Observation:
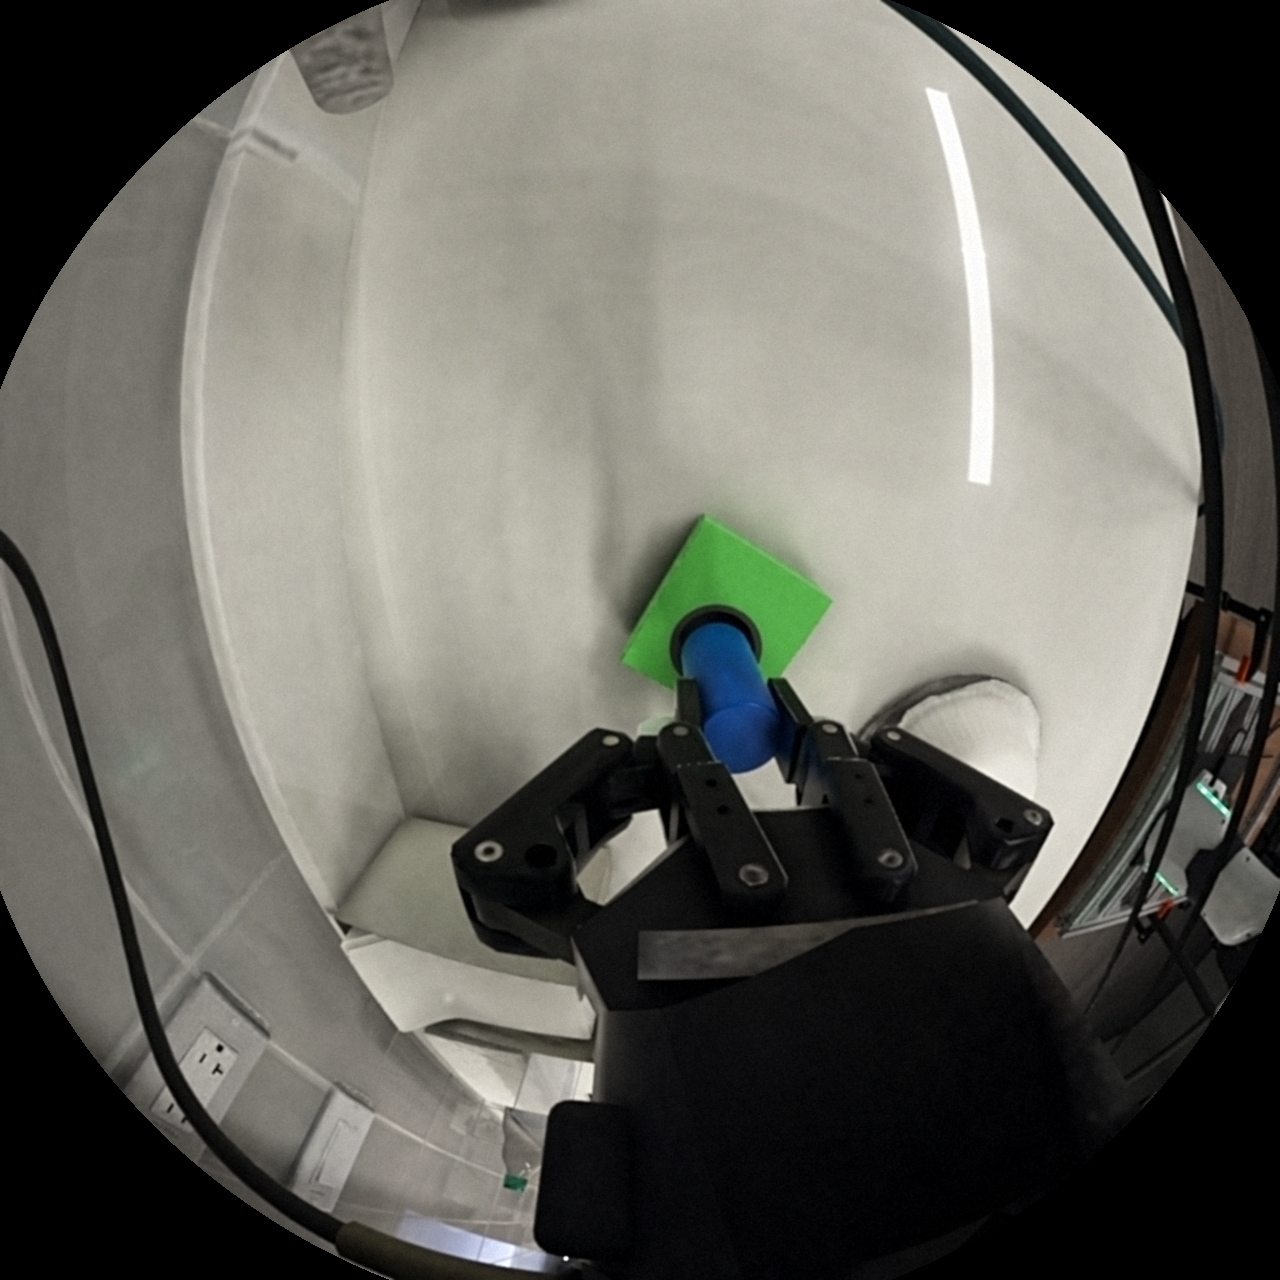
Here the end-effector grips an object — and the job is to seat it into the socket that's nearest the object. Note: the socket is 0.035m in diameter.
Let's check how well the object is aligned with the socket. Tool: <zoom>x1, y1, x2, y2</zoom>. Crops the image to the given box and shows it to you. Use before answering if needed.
<zoom>600, 580, 810, 790</zoom>
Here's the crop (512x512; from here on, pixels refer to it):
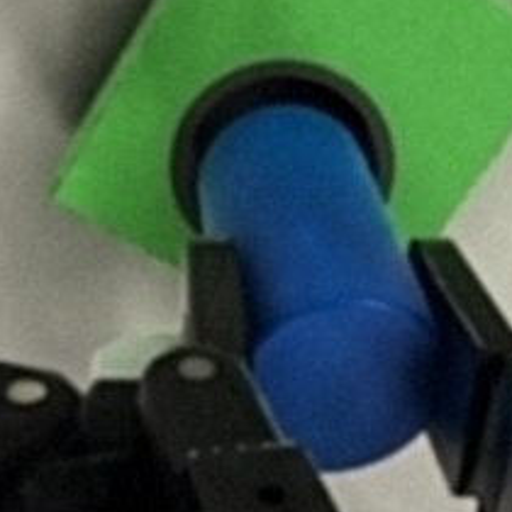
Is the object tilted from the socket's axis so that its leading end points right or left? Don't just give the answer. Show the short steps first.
Leading end at (281, 180)
50 mm back along its center line: (329, 345)
If it were straight, that would be at (291, 317)
The difference has a component of 36.0 px right
At about 7.23 px/mm, that's 36.0 / 7.23 = 5.0 mm
Its tail end leans asin(5.0 / 50) = 6° that way, so its leading end points left
=> Left
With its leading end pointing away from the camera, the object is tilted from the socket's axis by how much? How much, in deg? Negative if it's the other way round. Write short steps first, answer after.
If it were straight, the object would be seen about 22° from end-on
It's seen about 29° from end-on
Its tail end leans 29 - 22 = 7° away from the camera, so its leading end points towards the camera
=> -7
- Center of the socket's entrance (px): (282, 169)
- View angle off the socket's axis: 22 deg
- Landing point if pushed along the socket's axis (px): (280, 169)
